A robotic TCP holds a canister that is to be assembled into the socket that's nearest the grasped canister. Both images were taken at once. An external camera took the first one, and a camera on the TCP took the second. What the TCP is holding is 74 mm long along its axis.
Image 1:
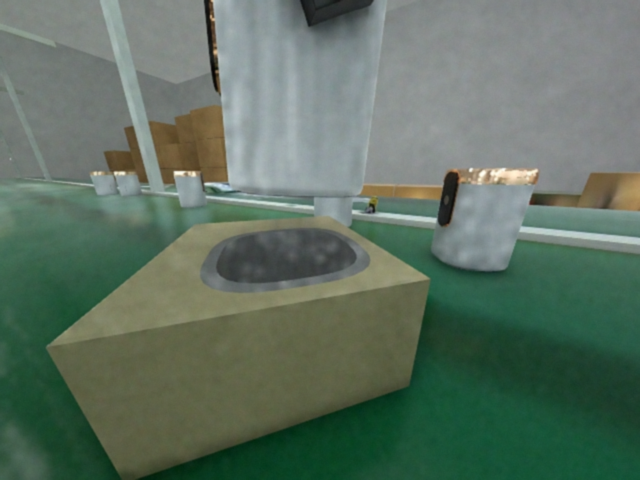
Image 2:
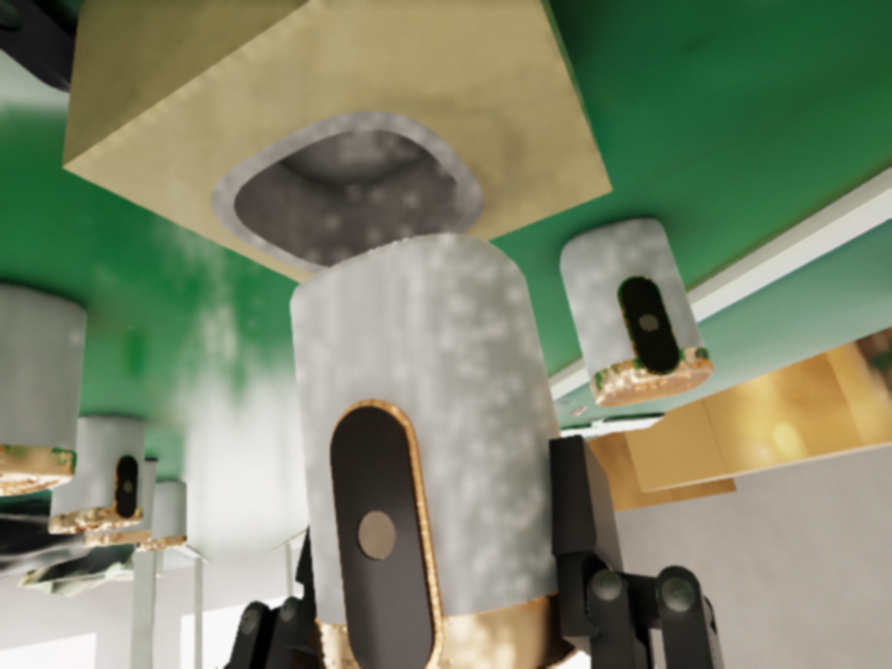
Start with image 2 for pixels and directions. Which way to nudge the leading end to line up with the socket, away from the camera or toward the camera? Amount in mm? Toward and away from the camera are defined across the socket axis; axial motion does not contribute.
toward, 0.5 mm
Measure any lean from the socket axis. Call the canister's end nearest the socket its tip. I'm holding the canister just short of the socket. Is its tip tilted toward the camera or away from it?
Toward the camera.
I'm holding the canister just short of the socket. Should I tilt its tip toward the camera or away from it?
Away from the camera.
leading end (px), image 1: (295, 189)
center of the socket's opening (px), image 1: (287, 248)
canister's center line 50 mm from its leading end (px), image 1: (298, 33)
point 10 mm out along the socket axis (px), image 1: (286, 224)
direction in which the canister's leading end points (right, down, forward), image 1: [-0.06, 0.94, 0.33]
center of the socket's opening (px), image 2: (356, 211)
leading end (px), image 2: (412, 287)
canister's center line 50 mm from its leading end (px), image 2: (448, 512)
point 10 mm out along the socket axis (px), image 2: (361, 247)
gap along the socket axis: 22.1 mm
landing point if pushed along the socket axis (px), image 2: (399, 207)
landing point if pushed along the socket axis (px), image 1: (297, 240)
